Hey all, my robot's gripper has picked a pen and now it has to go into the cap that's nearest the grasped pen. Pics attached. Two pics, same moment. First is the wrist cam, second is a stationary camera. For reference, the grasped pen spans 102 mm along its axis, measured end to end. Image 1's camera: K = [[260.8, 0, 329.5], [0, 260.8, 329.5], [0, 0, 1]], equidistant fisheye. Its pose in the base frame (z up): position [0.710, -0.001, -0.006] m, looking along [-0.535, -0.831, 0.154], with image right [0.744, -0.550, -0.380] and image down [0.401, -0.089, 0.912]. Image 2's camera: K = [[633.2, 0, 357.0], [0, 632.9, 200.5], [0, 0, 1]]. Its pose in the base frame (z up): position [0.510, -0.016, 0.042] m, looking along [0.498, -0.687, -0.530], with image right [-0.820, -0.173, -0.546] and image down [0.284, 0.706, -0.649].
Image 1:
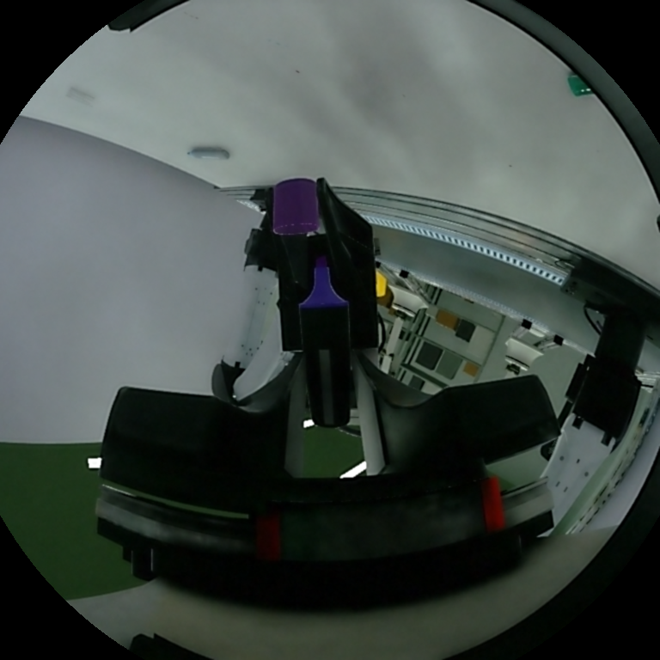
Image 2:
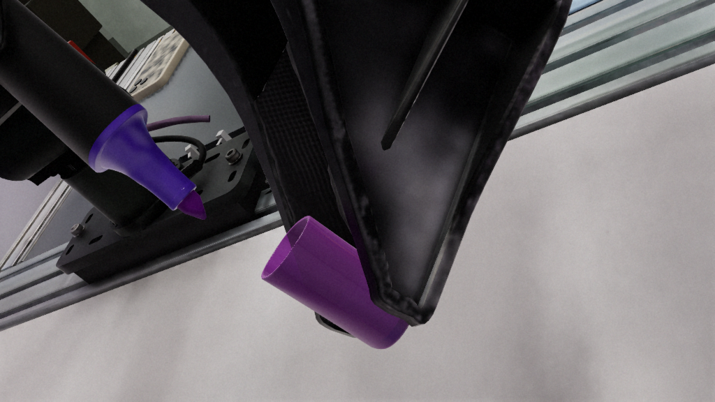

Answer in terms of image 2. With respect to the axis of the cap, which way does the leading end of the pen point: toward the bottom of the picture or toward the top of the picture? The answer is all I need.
Down

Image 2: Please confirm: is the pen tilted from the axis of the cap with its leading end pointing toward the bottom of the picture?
Yes

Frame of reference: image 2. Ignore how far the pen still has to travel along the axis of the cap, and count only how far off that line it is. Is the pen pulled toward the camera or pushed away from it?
pushed

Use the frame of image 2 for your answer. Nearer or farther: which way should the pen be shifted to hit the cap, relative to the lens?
Nearer

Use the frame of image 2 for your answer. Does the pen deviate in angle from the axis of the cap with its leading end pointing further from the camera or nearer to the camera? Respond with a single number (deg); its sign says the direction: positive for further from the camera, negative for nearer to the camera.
-1
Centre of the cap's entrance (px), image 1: (296, 229)
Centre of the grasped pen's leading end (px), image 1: (321, 255)
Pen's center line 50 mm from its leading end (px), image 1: (326, 344)
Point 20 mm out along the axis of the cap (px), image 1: (297, 262)
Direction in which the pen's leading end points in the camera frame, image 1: [-0.05, -0.98, -0.17]
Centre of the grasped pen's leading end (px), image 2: (206, 217)
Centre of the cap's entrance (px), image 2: (284, 247)
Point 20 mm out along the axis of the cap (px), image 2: (207, 196)
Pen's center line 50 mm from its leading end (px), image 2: (39, 70)
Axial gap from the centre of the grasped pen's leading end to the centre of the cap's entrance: 17.9 mm
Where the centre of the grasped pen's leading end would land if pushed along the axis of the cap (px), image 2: (269, 258)
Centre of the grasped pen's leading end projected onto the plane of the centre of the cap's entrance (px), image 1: (319, 225)
